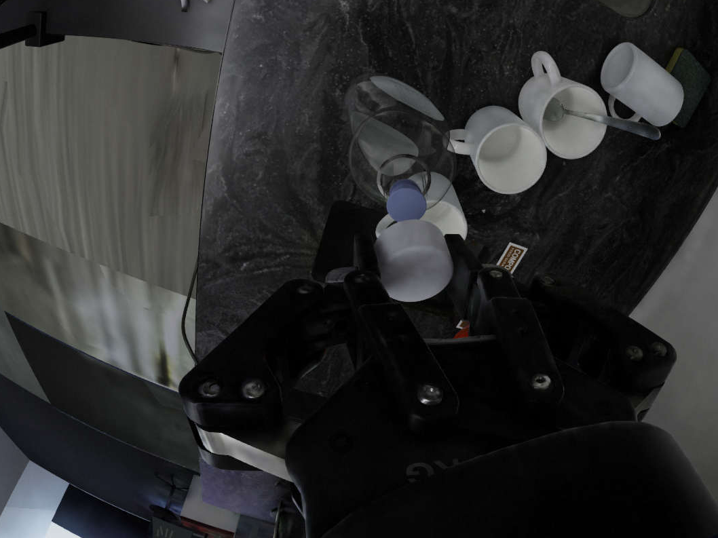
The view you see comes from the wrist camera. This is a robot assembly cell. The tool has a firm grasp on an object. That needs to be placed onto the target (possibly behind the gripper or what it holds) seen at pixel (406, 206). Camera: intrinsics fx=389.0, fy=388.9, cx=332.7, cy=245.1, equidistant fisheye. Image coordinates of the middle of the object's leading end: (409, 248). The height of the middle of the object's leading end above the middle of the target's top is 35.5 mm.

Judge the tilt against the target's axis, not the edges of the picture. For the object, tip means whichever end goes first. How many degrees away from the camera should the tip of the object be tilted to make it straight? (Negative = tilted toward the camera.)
7°
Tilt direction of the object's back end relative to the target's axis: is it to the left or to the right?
Right
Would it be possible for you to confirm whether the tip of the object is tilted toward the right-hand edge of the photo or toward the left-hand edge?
It is tilted toward the left-hand edge.
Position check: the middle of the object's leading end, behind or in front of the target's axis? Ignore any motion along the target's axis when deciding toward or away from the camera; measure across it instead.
Behind
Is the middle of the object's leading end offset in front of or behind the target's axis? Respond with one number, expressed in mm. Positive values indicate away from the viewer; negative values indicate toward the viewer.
1.9
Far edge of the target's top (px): (407, 224)
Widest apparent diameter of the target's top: 40 px
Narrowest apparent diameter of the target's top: 36 px
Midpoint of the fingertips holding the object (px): (409, 253)
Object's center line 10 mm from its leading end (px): (413, 264)
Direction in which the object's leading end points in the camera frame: [-0.02, -0.64, 0.77]
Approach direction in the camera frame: [0.13, -0.55, 0.82]
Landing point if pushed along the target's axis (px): (407, 209)
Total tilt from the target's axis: 11°
